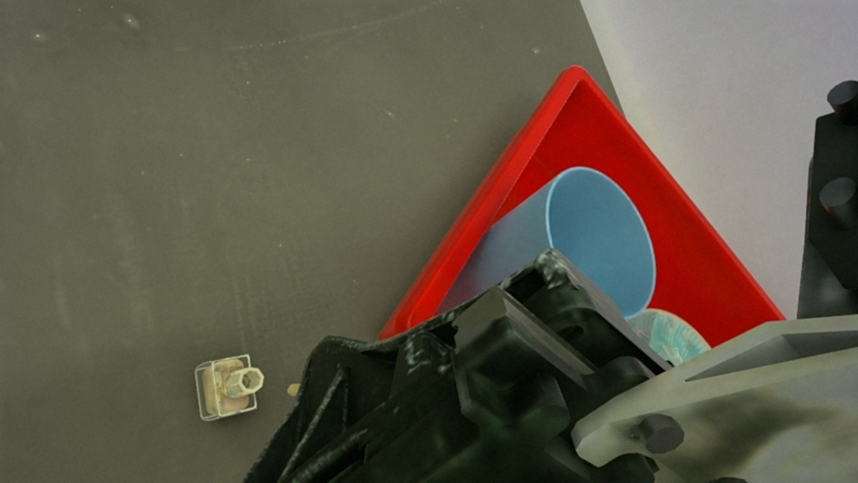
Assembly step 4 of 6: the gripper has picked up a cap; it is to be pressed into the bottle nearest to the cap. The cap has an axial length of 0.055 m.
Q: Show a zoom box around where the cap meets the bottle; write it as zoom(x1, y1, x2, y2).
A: zoom(230, 340, 330, 440)
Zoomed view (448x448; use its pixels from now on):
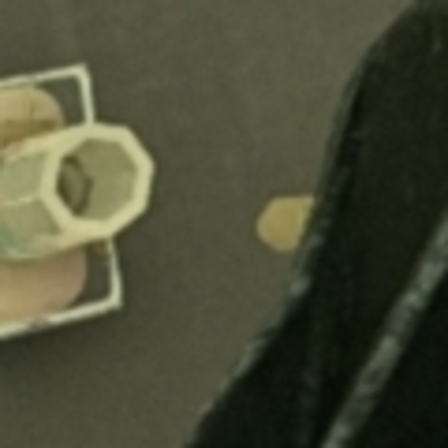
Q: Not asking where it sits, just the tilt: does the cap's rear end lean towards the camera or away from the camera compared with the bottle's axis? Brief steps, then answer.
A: If it were straight, the cap would be seen about 20° from end-on
It's seen about 27° from end-on
Its rear end leans 27 - 20 = 7° away from the camera, so its leading end points towards the camera
Answer: Away
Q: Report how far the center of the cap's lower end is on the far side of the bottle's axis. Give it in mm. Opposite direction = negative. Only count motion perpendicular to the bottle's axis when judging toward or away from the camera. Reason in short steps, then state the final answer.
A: Leading end at (267, 228), bottle at (96, 179)
Gap along the axis ≈ 23.7 mm
Pushed straight in, it lands at (182, 245)
Its miss has a component of 73.5 px away from the camera
Scale that way ≈ 10.24 px/mm
Offset = 73.5 / 10.24 = 7.2 mm
Answer: 7.2
